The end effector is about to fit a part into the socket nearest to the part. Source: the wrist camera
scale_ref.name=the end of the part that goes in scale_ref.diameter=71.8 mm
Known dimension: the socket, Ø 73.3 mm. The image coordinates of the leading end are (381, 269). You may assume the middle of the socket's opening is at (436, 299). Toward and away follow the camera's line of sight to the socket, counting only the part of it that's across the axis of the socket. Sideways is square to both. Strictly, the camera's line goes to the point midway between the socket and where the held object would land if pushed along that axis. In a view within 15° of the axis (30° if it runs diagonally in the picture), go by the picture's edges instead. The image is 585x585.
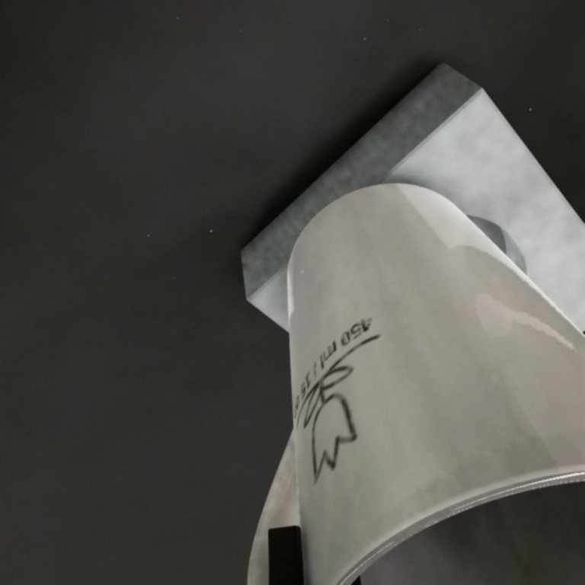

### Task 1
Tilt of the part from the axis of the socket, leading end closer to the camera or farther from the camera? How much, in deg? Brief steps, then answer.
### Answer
If it were straight, the part would be seen about 34° from end-on
It's seen about 35° from end-on
Its rear end leans 35 - 34 = 1° farther from the camera, so its leading end points closer to the camera
Answer: Closer, 1 deg

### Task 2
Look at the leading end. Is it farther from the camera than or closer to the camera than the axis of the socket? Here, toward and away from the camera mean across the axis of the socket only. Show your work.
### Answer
Leading end at (381, 269), socket at (436, 299)
Gap along the axis ≈ 6.3 mm
Pushed straight in, it lands at (376, 260)
Its miss has a component of 62.0 px closer to the camera
Scale that way ≈ 2.11 px/mm
Offset = 62.0 / 2.11 = 29.4 mm
Answer: Closer

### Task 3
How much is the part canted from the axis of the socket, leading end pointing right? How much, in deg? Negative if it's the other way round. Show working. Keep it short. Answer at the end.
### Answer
Leading end at (381, 269)
50 mm back along its center line: (419, 357)
If it were straight, that would be at (423, 354)
The difference has a component of 5.4 px left
At about 3.41 px/mm, that's 5.4 / 3.41 = 1.6 mm
Its rear end leans asin(1.6 / 50) = 2° that way, so its leading end points right
Answer: 2

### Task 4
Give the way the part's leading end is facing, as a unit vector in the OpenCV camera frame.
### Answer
[-0.11, -0.55, 0.83]
